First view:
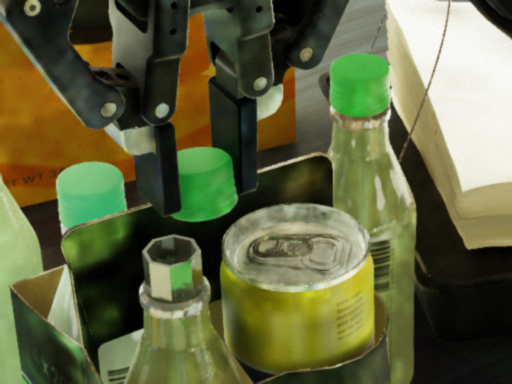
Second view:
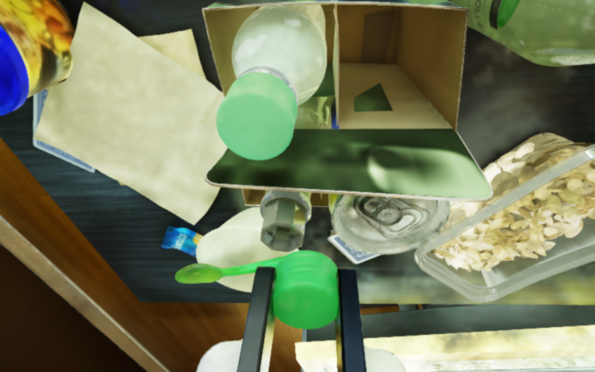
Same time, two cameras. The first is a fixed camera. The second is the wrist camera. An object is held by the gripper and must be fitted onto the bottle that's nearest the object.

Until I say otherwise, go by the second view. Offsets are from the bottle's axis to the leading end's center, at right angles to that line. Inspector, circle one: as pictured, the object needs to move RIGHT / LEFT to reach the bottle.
Left
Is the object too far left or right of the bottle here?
right
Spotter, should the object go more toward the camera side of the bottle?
Yes
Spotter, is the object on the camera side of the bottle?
No
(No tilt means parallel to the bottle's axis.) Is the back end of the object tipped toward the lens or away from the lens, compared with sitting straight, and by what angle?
Toward the lens, 9°
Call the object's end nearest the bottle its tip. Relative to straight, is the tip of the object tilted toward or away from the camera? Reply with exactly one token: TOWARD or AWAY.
AWAY
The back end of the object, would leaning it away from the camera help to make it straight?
Yes
